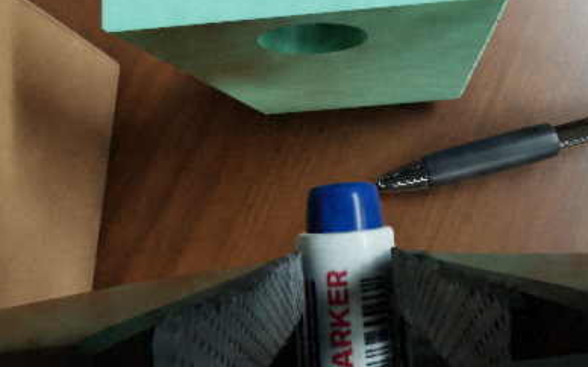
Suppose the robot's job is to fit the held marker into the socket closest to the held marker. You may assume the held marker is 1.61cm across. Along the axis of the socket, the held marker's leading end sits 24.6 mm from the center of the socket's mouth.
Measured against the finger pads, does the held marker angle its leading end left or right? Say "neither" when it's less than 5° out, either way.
neither

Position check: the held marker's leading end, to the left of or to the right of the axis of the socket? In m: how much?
Right, 0.0032 m

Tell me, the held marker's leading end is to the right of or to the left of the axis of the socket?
Right

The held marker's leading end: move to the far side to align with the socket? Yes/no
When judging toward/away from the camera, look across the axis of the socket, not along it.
No

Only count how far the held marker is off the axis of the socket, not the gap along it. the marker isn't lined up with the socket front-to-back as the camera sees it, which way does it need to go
forward, toward the camera

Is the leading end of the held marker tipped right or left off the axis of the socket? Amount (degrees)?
0°

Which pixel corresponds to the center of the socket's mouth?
(313,40)

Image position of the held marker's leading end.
(341,183)

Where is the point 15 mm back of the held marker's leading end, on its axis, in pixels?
(347,274)

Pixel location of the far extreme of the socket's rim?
(315,53)

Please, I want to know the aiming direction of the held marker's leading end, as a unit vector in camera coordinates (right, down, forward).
[-0.08, -0.99, 0.15]

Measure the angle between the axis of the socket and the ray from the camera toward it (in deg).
74°

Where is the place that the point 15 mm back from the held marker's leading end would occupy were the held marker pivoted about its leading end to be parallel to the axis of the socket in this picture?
(347,274)

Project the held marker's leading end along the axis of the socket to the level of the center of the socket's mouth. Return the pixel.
(332,42)
